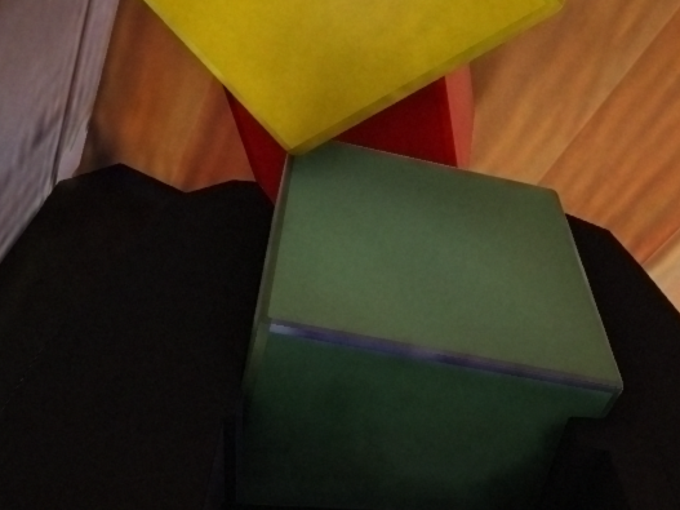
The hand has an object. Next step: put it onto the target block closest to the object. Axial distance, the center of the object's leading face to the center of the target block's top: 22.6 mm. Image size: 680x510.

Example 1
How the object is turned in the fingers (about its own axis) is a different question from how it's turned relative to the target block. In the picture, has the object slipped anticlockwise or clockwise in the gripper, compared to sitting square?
clockwise
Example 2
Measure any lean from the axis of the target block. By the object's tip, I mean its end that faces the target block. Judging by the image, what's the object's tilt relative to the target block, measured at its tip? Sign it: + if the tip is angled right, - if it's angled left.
-7°
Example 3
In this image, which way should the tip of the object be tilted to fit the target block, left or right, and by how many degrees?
Right, 7 degrees
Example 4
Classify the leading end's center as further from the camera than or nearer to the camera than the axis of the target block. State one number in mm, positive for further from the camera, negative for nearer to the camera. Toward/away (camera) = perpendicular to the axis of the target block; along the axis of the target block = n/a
-3.2
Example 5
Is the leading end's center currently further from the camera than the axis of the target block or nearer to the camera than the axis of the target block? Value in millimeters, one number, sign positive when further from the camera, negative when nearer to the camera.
-3.2
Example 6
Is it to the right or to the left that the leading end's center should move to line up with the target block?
Left
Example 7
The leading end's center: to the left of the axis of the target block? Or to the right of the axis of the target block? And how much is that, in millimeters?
9.5 mm right
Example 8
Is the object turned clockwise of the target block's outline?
Yes.
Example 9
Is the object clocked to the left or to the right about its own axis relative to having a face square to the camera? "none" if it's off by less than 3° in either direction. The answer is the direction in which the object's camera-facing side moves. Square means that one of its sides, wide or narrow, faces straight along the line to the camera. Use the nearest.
Right
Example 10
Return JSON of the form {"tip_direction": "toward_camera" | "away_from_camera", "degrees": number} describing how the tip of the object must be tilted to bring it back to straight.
{"tip_direction": "toward_camera", "degrees": 7}
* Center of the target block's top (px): x=344, y=149
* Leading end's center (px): x=393, y=264
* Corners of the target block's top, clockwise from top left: x=211, y=64, x=438, y=45, x=464, y=226, x=269, y=232
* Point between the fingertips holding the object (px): x=384, y=263
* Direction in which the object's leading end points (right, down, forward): [-0.01, -0.58, 0.81]
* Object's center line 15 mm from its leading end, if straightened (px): x=372, y=368
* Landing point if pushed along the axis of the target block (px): x=416, y=148
